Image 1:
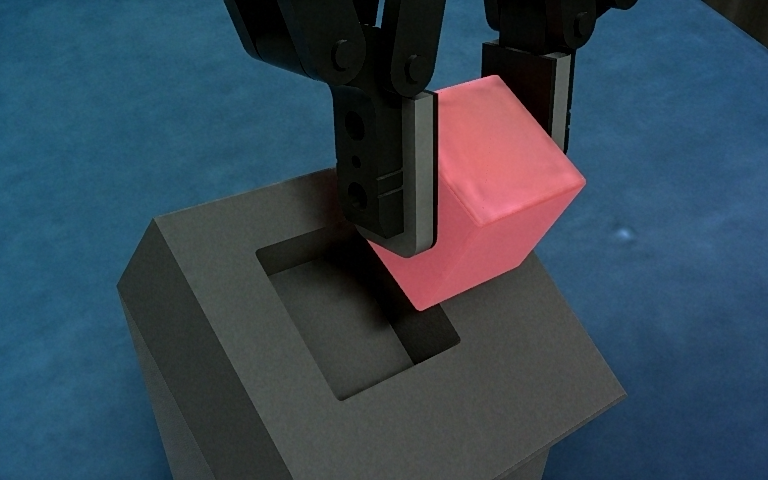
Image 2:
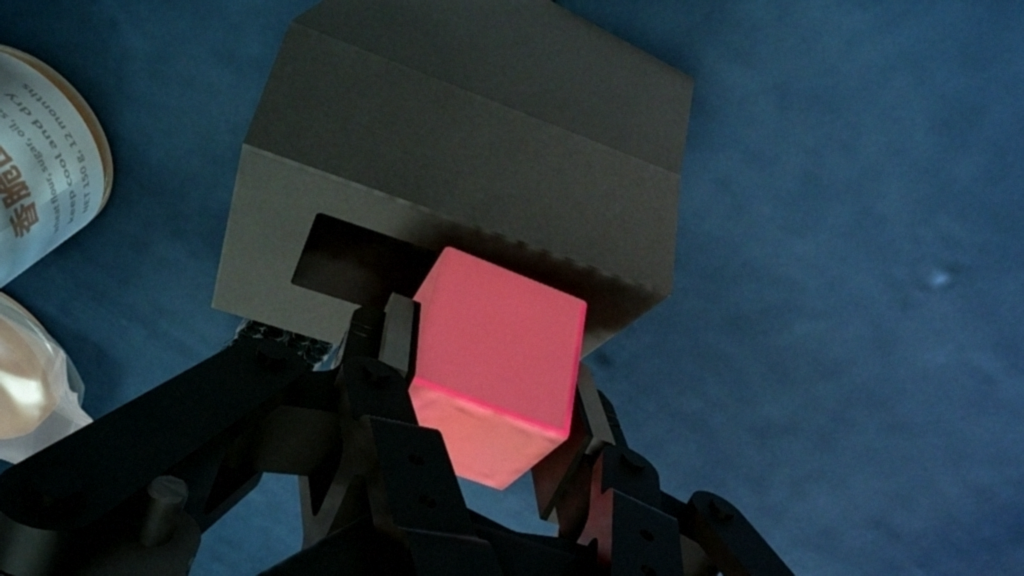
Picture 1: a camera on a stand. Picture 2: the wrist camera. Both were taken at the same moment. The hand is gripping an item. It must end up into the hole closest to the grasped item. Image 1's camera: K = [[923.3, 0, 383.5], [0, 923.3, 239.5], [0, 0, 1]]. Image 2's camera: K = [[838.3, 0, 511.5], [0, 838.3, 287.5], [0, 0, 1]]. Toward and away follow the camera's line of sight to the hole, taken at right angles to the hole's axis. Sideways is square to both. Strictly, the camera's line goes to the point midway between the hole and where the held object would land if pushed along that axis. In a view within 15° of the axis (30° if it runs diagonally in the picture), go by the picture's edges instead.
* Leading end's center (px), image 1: x=429, y=234
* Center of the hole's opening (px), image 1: x=361, y=298
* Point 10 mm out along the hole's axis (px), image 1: x=380, y=278
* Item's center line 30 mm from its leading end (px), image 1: x=479, y=159
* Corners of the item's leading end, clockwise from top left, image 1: x=336, y=200, x=440, y=164, x=519, y=266, x=417, y=314
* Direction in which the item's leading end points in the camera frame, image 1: [-0.34, 0.57, 0.74]
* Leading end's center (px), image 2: x=489, y=309
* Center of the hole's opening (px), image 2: x=382, y=276
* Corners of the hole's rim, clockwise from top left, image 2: x=317, y=211, x=486, y=268, x=434, y=328, x=289, y=283
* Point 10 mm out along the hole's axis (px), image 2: x=372, y=312
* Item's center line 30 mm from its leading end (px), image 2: x=465, y=418
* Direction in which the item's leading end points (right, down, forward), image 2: [0.16, -0.79, 0.59]
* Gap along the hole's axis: 3.6 mm
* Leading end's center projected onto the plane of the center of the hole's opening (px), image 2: x=492, y=296
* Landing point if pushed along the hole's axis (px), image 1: x=422, y=241

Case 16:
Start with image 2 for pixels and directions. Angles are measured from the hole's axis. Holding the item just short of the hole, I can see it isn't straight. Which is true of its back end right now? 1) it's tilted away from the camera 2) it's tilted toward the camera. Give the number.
2

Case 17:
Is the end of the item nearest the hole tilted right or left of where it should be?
right

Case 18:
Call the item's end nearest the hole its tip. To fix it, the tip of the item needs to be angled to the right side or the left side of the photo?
It needs to be angled to the left side.

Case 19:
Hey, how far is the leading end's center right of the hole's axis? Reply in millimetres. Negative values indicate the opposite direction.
27.3

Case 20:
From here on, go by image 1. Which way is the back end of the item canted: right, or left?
It's canted left.

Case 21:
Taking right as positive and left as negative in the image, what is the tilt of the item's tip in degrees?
8°
